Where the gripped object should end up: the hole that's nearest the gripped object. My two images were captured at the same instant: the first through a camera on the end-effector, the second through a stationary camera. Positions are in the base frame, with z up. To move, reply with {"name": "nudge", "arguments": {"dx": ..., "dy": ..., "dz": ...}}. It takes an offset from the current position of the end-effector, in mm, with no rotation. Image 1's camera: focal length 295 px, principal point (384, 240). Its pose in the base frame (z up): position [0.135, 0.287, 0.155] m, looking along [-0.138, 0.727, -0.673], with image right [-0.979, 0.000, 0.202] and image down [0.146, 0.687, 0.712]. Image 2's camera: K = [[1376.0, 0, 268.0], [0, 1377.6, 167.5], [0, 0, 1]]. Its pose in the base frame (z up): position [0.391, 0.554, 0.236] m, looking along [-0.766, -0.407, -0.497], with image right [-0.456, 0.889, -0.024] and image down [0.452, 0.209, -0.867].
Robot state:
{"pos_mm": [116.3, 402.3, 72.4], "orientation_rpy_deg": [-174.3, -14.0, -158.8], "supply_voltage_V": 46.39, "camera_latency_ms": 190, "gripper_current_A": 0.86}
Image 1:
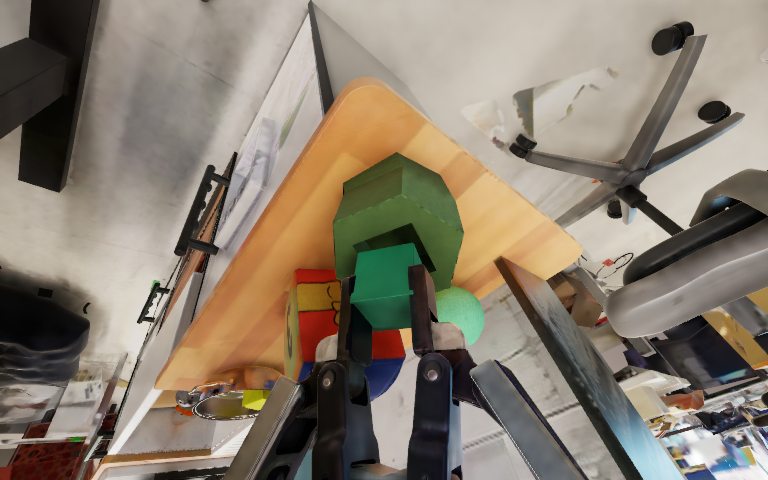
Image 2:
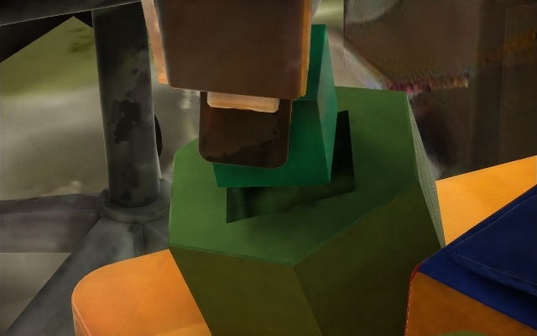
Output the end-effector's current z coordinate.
72.4 mm

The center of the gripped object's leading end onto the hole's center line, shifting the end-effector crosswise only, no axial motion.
{"name": "nudge", "arguments": {"dx": -0.3, "dy": 0.6, "dz": 0.2}}
